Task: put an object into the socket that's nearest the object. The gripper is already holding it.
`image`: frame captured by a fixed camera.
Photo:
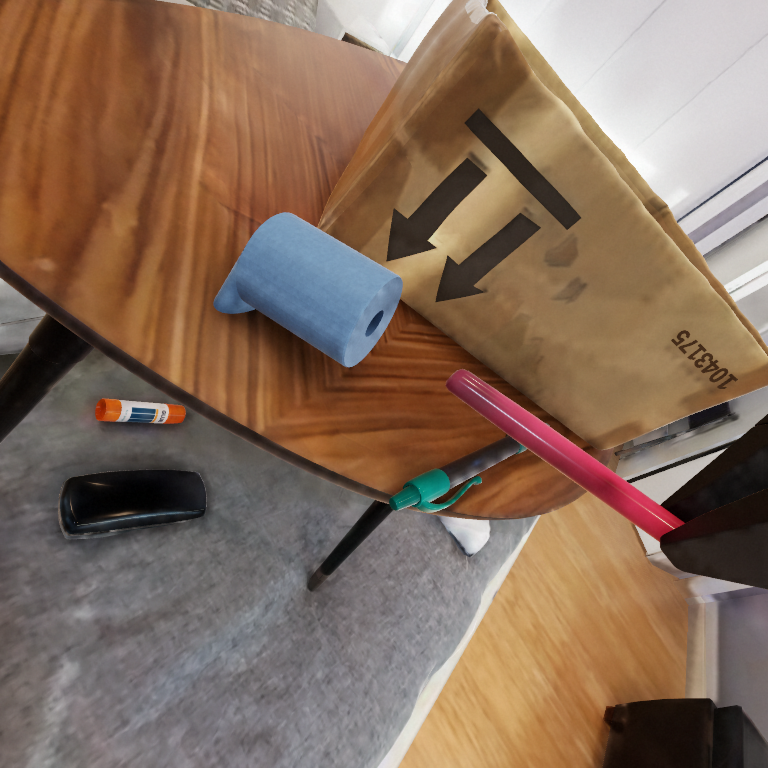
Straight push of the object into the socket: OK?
No. Tilt the object's rear end 4 degrees toward the top of the picture and 3 degrees toward the viewer, pivoting on its leading end. Move the object 2 mm toward the top of the picture and 2 mm toward the viewer. Then slide it straight in.
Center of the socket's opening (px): (374, 323)
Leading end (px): (449, 375)
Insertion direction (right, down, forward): [-0.83, -0.53, 0.18]
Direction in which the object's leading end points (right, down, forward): [-0.80, -0.59, 0.12]
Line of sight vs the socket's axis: 74 degrees
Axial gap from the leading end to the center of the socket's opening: 30 mm
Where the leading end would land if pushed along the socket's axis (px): (373, 328)
